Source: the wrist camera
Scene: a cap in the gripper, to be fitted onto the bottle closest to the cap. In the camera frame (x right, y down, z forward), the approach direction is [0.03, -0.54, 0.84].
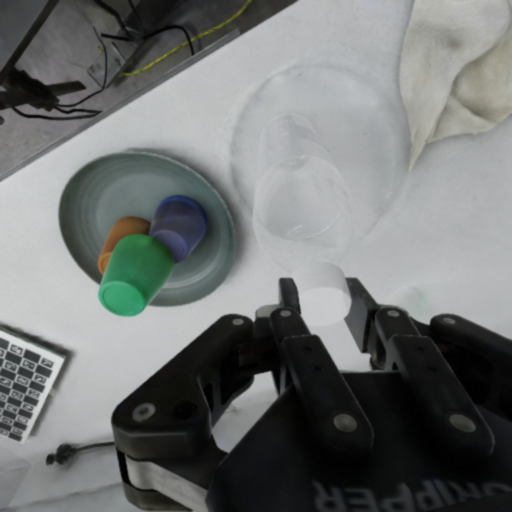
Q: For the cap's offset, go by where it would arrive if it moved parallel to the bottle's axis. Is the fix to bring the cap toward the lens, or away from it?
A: Toward the lens, 1.7 mm.

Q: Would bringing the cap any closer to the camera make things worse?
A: No

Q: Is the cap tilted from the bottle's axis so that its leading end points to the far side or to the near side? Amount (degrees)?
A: 8.0° to the near side
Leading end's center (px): (316,282)
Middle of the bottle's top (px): (312,260)
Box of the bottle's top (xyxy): [283, 234, 341, 283]
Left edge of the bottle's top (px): (283,265)
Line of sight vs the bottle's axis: 34.4°
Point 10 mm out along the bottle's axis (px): (314,270)
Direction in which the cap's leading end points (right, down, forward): [0.00, -0.65, 0.76]
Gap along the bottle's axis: 18.8 mm
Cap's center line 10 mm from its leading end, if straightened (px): (318,294)
